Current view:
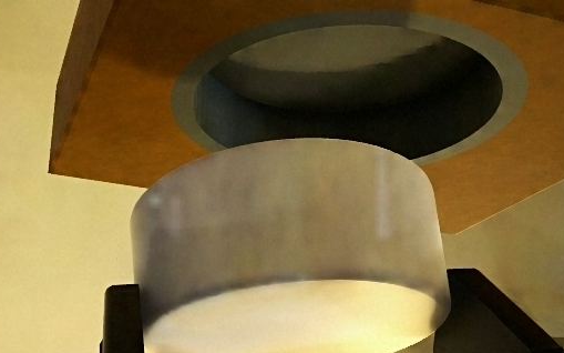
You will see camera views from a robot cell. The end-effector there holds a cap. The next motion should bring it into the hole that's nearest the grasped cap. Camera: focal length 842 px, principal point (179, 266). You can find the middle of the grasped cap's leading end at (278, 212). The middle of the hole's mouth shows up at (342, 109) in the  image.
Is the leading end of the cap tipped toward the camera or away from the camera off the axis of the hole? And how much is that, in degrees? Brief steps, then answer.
Leading end at (278, 212)
20 mm back along its center line: (288, 302)
If it were straight, that would be at (277, 305)
The difference has a component of 2.1 px toward the camera
At about 1.25 px/mm, that's 2.1 / 1.25 = 1.7 mm
Its back end leans asin(1.7 / 20) = 5° that way, so its leading end points away from the camera
Answer: 5° away
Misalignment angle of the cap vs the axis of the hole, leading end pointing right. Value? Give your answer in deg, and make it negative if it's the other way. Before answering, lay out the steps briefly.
Leading end at (278, 212)
20 mm back along its center line: (288, 302)
If it were straight, that would be at (277, 305)
The difference has a component of 11.6 px right
At about 5.05 px/mm, that's 11.6 / 5.05 = 2.3 mm
Its back end leans asin(2.3 / 20) = 7° that way, so its leading end points left
Answer: -7
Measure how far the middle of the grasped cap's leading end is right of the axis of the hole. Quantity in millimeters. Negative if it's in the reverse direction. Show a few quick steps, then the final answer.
Leading end at (278, 212), hole at (342, 109)
Gap along the axis ≈ 24.8 mm
Pushed straight in, it lands at (279, 103)
Its miss has a component of 62.7 px left
Scale that way ≈ 4.68 px/mm
Offset = 62.7 / 4.68 = 13.4 mm
Answer: -13.4
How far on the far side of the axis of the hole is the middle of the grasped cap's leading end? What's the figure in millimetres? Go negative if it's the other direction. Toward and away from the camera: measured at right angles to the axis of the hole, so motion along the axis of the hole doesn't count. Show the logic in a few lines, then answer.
Leading end at (278, 212), hole at (342, 109)
Gap along the axis ≈ 24.8 mm
Pushed straight in, it lands at (279, 103)
Its miss has a component of 7.3 px toward the camera
Scale that way ≈ 2.17 px/mm
Offset = 7.3 / 2.17 = 3.4 mm
Answer: -3.4
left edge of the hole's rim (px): (193, 113)
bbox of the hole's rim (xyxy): [192, 25, 502, 169]
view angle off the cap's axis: 65°
